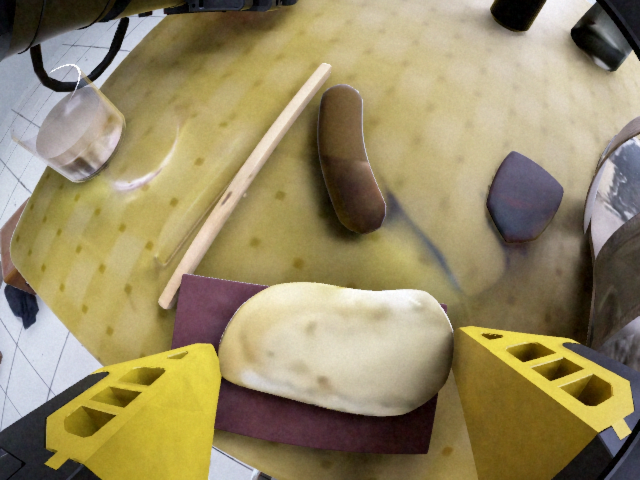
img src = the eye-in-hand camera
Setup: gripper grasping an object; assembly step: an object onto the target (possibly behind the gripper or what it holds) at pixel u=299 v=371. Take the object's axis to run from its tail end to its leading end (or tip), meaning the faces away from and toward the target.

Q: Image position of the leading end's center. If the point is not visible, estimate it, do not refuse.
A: (335, 350)
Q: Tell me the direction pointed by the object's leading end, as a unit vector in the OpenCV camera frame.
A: [0.03, 0.13, 0.99]
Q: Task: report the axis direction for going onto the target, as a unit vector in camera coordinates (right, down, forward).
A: [0.05, 0.27, 0.96]
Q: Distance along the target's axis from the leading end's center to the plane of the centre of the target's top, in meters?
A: Can't tell exactly from nearly end-on: probably 0.0000 to 0.0110 m. A side view would help.
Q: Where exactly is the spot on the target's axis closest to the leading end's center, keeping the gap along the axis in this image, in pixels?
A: (297, 374)
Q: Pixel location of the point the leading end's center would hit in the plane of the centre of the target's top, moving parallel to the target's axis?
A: (335, 348)
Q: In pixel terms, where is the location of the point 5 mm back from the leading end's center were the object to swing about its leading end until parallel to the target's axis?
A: (335, 351)
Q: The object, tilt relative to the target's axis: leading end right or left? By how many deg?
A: Left, 1°
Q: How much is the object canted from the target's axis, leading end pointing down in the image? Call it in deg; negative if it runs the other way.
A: -8
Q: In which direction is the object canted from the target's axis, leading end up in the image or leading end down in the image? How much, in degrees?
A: Up, 8°
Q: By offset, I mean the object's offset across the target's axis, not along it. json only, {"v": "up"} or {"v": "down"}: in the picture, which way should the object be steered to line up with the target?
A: {"v": "down"}
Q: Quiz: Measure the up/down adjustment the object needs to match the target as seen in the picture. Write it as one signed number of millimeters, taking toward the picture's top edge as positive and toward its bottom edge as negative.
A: -8.0 mm
